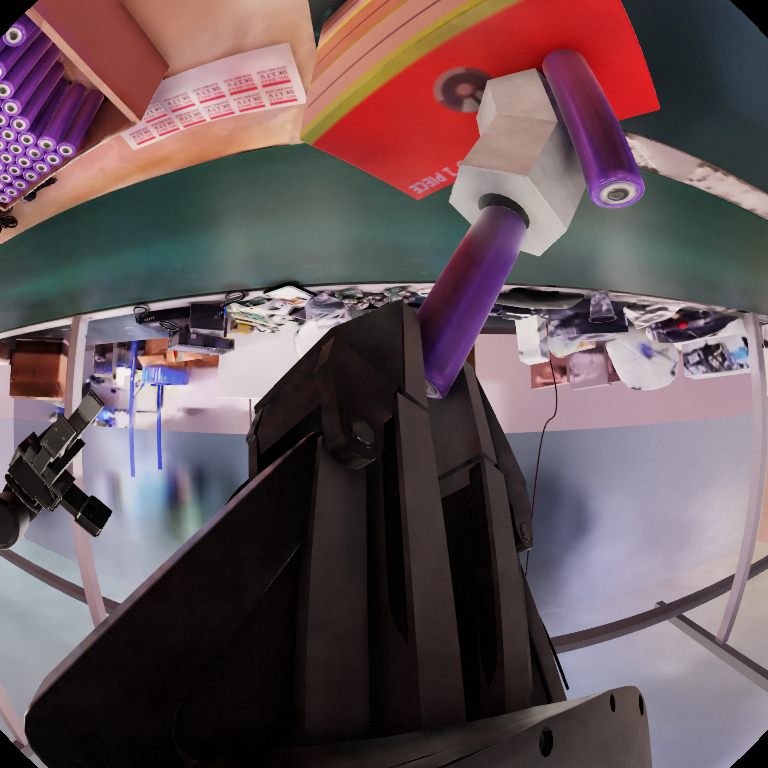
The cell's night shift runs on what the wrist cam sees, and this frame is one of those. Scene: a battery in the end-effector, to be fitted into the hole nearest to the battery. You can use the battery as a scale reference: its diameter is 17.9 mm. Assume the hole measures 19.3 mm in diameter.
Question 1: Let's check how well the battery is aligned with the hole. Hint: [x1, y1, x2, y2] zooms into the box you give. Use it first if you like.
[380, 190, 640, 450]
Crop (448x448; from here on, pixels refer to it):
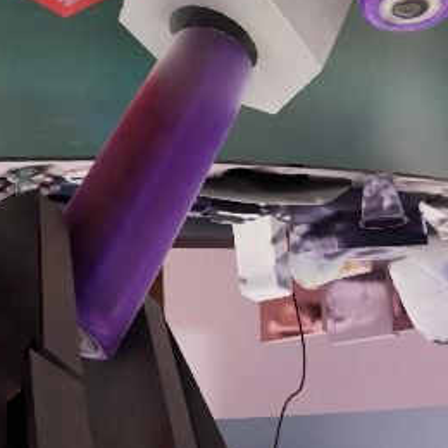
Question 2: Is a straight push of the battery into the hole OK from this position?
No. Swing the battery's rear end 12° away from the viewer, pivoting on its leading end. Shift the battery 1.7 mm to the left and 1.8 mm toward the viewer. Then push it straight in.
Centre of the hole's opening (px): [212, 40]
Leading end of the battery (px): [211, 60]
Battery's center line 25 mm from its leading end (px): [165, 145]
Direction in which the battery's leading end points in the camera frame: [0.50, -0.83, 0.24]
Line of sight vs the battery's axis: 44°
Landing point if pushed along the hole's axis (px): [217, 49]
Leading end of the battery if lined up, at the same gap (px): [206, 51]
